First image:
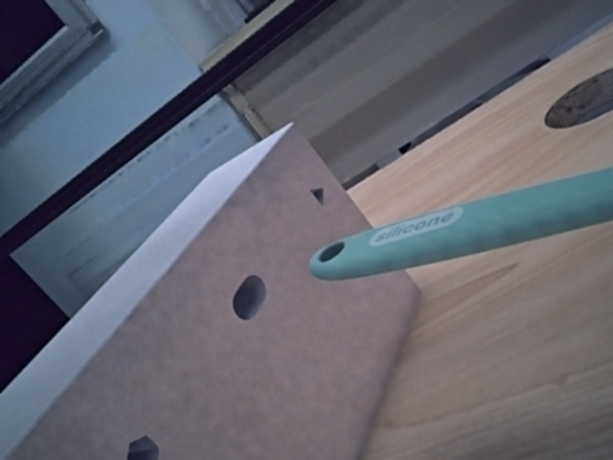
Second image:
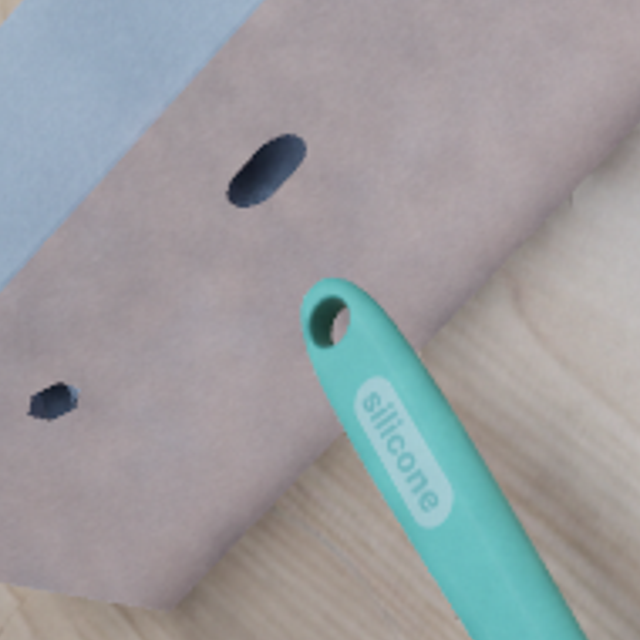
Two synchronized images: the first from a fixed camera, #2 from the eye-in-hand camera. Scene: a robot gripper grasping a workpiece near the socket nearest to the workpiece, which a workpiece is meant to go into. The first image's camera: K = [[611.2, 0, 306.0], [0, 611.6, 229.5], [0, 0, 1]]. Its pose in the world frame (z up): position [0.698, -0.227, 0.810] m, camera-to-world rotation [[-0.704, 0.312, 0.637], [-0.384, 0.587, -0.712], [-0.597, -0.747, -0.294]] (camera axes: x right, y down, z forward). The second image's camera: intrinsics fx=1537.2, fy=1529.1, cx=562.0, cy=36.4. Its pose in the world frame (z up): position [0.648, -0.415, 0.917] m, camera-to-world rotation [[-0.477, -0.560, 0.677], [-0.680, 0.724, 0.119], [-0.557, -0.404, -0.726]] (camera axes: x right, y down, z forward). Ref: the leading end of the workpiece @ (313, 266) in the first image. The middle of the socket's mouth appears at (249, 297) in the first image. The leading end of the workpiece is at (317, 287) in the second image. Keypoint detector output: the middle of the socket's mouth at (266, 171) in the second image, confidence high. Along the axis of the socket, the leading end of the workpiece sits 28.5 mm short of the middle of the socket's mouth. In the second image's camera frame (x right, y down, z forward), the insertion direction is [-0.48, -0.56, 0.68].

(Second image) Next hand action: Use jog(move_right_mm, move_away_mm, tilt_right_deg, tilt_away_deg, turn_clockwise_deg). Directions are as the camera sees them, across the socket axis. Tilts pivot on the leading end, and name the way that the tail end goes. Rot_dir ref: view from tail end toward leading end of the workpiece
jog(1.9, 1.8, -2, -6, 0)
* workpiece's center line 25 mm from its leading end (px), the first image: (394, 246)
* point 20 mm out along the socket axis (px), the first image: (297, 279)
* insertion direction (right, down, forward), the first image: [-0.70, 0.31, 0.64]
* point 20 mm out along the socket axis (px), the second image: (311, 251)
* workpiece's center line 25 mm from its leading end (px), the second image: (394, 413)
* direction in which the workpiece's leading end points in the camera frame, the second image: [-0.52, -0.61, 0.60]
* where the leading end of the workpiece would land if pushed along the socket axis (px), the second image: (252, 170)
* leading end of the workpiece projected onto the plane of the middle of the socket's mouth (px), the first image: (243, 293)

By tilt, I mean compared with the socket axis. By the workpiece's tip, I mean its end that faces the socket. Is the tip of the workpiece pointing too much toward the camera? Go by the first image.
Yes

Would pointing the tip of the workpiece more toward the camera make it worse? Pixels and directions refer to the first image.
Yes
